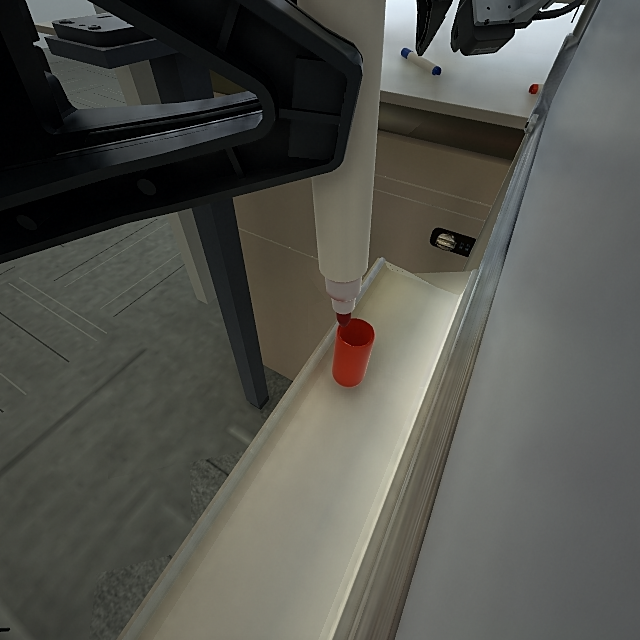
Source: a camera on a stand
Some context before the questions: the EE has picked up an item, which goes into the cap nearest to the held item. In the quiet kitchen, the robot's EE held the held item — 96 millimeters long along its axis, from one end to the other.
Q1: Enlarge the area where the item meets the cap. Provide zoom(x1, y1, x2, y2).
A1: zoom(260, 250, 410, 400)
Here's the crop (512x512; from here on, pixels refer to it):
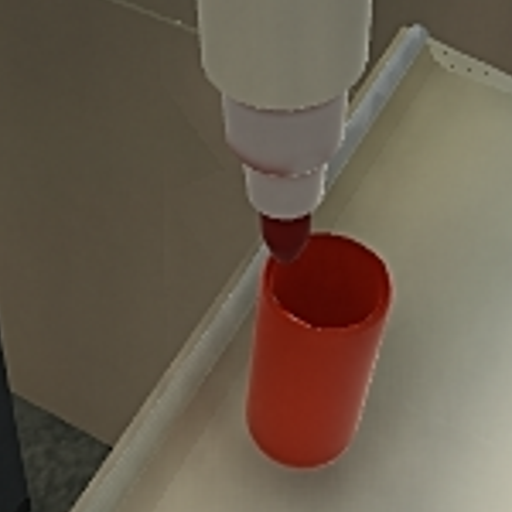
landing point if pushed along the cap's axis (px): (283, 282)
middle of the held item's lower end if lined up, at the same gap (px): (331, 256)
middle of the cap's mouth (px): (327, 281)
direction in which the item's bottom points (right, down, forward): [0.06, 0.66, 0.75]
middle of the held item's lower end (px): (285, 258)
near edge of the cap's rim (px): (322, 325)
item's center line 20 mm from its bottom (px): (284, 59)
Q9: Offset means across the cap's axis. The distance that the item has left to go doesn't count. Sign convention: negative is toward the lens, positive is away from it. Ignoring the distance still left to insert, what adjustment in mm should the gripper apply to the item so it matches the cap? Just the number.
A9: 1
